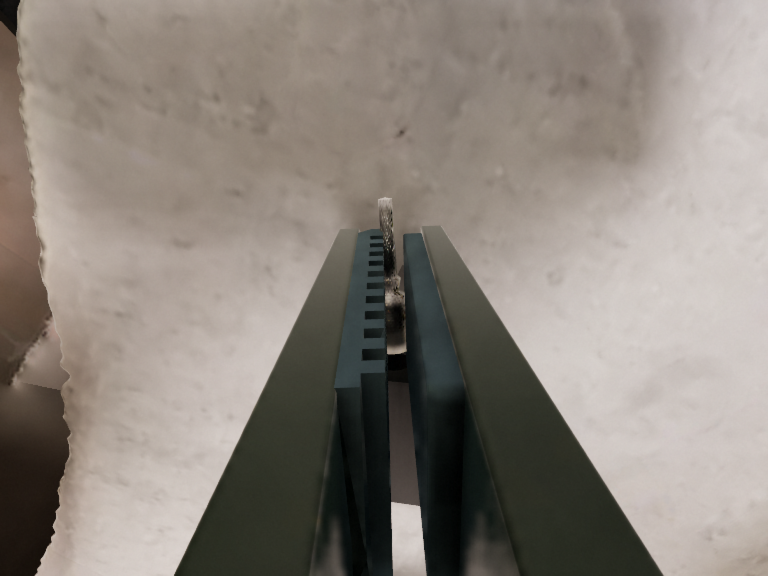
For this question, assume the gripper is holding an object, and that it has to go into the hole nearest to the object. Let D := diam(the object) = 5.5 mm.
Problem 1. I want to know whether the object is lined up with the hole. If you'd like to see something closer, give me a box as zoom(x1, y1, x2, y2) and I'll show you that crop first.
zoom(270, 110, 550, 390)
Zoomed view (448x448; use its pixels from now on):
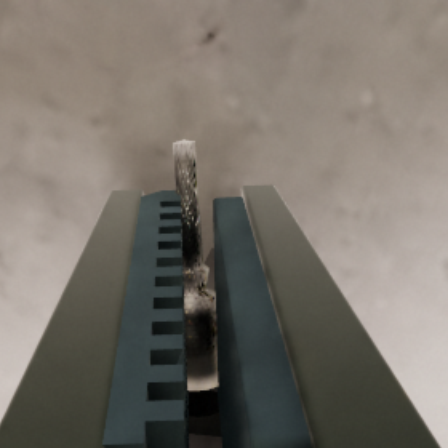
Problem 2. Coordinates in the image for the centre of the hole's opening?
(198, 402)
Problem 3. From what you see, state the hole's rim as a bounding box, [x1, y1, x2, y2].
[169, 388, 226, 417]
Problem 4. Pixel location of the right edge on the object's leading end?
(224, 385)
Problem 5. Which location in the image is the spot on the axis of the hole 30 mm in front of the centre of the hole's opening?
(197, 143)
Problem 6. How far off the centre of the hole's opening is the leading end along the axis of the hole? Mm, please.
3.6 mm
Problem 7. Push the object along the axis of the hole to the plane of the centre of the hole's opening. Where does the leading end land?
(198, 415)
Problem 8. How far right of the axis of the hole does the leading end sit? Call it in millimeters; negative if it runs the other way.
0.1
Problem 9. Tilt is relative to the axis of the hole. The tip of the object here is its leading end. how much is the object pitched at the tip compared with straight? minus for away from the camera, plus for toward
+5°
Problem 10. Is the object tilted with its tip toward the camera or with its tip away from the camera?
It's tilted 5° with its tip toward the camera.
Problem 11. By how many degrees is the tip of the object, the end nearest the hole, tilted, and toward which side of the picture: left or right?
3° to the right
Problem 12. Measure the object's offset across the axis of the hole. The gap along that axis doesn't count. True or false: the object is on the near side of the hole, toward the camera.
True
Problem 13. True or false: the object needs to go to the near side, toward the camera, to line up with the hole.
False
